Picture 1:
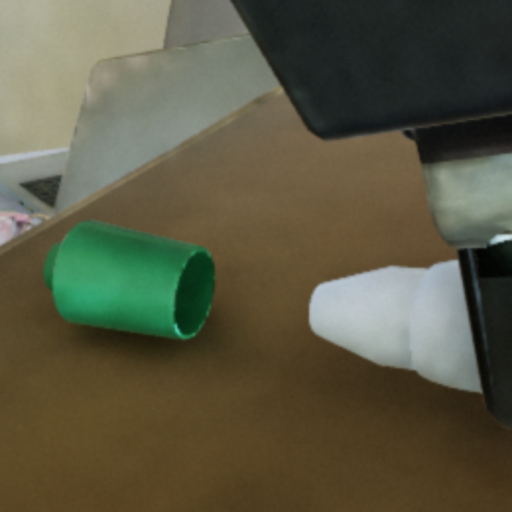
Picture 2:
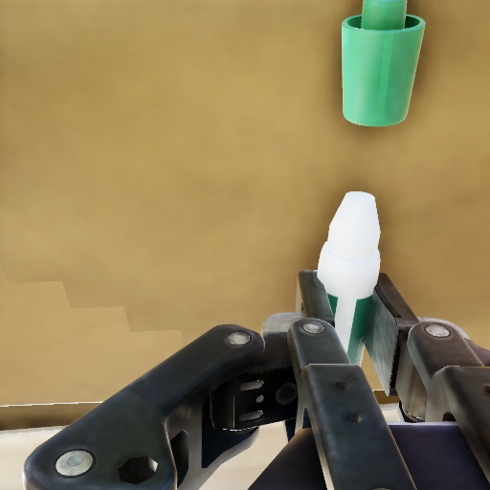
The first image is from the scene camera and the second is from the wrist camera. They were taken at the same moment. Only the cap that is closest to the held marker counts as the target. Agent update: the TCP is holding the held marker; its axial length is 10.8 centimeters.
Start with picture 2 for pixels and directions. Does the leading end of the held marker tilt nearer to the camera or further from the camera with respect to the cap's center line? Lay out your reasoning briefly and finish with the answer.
Leading end at (360, 196)
30 mm back along its center line: (344, 288)
If it were straight, that would be at (353, 280)
The difference has a component of 9.6 px nearer to the camera
At about 2.02 px/mm, that's 9.6 / 2.02 = 4.8 mm
Its back end leans asin(4.8 / 30) = 9° that way, so its leading end points further from the camera
=> further
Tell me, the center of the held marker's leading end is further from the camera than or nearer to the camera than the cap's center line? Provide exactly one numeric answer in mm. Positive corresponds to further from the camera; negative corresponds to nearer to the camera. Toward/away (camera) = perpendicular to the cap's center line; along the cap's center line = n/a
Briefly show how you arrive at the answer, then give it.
Picture 2: leading end at (360, 196), cap at (374, 114)
Picture 1: leading end at (321, 308), cap at (194, 293)
Let g be the gap along the axis, d the offset away from picture 2's camera, and s the offset to the right in picture 2
s ≈ -1.9 mm
In picture 2 it looks 22.3 mm out along the axis: 0.93 g - 0.36 d = 22.3
In picture 1 it looks -1.5 mm across the axis (down is positive): 0.78 d - 0.63 s = -1.5
Solving: g = 22.6 mm, d = -3.5 mm
=> -3.5
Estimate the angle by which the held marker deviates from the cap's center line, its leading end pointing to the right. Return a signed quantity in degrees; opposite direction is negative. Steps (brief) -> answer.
Leading end at (360, 196)
30 mm back along its center line: (344, 288)
If it were straight, that would be at (353, 280)
The difference has a component of 7.4 px to the left
At about 3.3 px/mm, that's 7.4 / 3.3 = 2.2 mm
Its back end leans asin(2.2 / 30) = 4° that way, so its leading end points to the right
=> 4
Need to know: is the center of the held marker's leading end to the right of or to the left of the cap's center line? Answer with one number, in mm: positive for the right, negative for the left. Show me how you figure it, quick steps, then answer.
Leading end at (360, 196), cap at (374, 114)
Gap along the axis ≈ 22.6 mm
Pushed straight in, it lands at (366, 119)
Its miss has a component of 7.4 px to the left
Scale that way ≈ 3.97 px/mm
Offset = 7.4 / 3.97 = 1.9 mm
=> -1.9
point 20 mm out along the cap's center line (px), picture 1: (310, 316)
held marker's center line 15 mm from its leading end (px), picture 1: (422, 319)
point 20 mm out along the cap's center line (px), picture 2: (368, 183)
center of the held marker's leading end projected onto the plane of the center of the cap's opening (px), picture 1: (187, 283)
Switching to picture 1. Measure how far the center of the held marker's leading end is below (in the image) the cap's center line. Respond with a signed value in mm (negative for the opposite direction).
-1.5
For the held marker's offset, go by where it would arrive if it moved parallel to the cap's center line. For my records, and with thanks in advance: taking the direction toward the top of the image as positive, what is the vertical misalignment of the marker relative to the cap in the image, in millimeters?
+1.5 mm
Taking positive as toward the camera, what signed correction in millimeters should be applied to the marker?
-3.6 mm
